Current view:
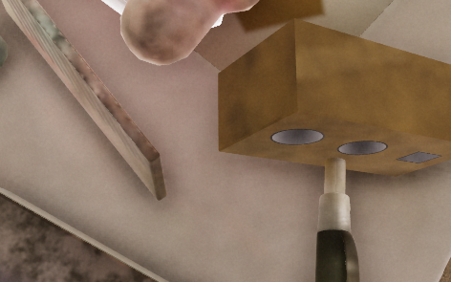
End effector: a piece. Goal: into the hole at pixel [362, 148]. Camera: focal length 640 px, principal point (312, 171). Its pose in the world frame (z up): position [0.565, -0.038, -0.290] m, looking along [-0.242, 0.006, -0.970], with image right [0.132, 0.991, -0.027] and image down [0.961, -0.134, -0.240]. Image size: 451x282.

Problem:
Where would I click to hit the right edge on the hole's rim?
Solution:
(386, 146)
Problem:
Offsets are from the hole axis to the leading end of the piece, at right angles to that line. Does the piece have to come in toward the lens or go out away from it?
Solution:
in
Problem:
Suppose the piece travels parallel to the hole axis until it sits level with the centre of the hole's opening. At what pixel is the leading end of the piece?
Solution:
(334, 153)
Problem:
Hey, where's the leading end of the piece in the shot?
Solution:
(335, 160)
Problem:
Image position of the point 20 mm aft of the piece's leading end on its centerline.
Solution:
(334, 226)
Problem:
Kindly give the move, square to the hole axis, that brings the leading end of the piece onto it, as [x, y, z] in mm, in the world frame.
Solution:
[0.7, 7.9, 4.3]
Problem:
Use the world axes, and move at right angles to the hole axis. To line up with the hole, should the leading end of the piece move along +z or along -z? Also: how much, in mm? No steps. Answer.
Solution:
4.3 mm +z
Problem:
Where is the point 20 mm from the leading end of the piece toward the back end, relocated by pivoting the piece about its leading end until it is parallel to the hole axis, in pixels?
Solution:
(338, 227)
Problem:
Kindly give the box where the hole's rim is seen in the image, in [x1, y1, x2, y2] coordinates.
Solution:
[338, 141, 386, 154]
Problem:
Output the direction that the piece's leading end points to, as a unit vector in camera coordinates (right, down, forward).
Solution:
[0.02, -0.94, 0.35]
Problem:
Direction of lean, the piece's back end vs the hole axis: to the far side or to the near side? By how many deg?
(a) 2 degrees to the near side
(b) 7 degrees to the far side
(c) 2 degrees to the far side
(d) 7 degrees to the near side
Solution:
d
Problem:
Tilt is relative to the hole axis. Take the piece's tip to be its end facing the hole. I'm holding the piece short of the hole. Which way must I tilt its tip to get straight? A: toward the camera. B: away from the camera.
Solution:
A
